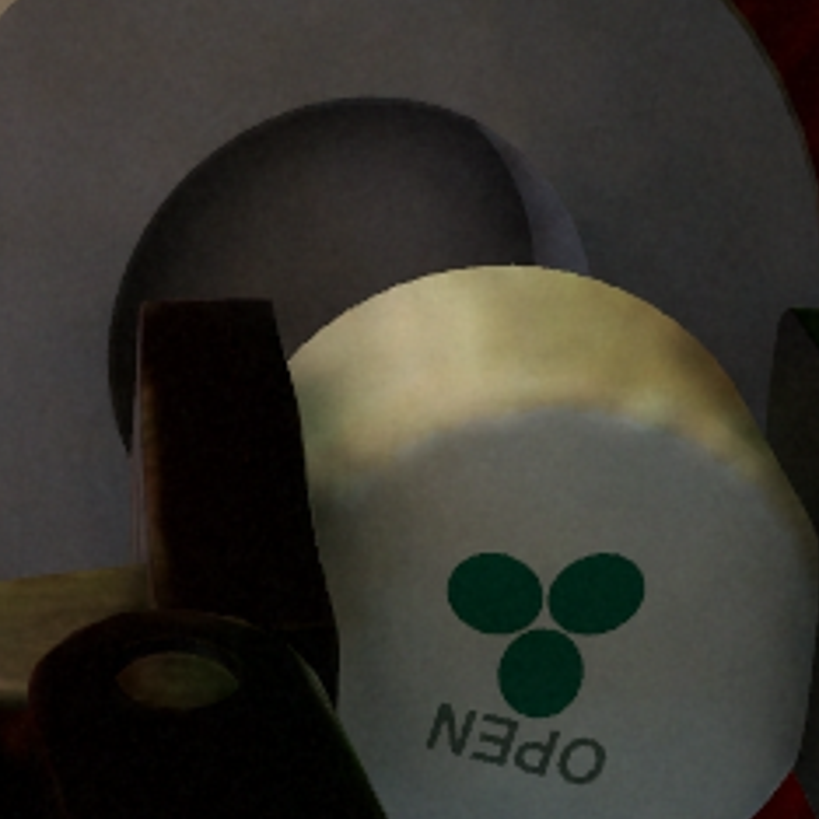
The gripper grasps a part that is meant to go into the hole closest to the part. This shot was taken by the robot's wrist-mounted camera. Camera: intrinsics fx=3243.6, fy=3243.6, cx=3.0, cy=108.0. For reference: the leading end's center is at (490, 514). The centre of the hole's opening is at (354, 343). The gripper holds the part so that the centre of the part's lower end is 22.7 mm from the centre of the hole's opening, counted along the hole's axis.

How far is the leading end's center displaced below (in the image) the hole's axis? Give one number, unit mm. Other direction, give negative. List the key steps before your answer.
Leading end at (490, 514), hole at (354, 343)
Gap along the axis ≈ 22.7 mm
Pushed straight in, it lands at (364, 388)
Its miss has a component of 45.6 px down in the image
Scale that way ≈ 15.54 px/mm
Offset = 45.6 / 15.54 = 2.9 mm
Final answer: +2.9
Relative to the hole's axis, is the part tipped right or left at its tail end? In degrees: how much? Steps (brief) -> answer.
Leading end at (490, 514)
10 mm back along its center line: (519, 594)
If it were straight, that would be at (555, 579)
The difference has a component of 34.3 px left
At about 18.28 px/mm, that's 34.3 / 18.28 = 1.9 mm
Its tail end leans asin(1.9 / 10) = 11° that way, so its leading end points right
Final answer: Left, 11 degrees
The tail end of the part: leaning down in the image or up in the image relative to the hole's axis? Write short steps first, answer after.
Leading end at (490, 514)
10 mm back along its center line: (519, 594)
If it were straight, that would be at (555, 579)
The difference has a component of 13.1 px down in the image
At about 18.08 px/mm, that's 13.1 / 18.08 = 0.7 mm
Its tail end leans asin(0.7 / 10) = 4° that way, so its leading end points up in the image
Final answer: Down
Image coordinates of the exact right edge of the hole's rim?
(594, 328)
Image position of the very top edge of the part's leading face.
(502, 257)
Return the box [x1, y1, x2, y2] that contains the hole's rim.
[109, 97, 592, 582]
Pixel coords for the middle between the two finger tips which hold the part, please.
(509, 480)
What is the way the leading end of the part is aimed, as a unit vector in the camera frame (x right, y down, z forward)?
[-0.01, -0.30, 0.95]
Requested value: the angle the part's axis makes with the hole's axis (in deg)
12 degrees
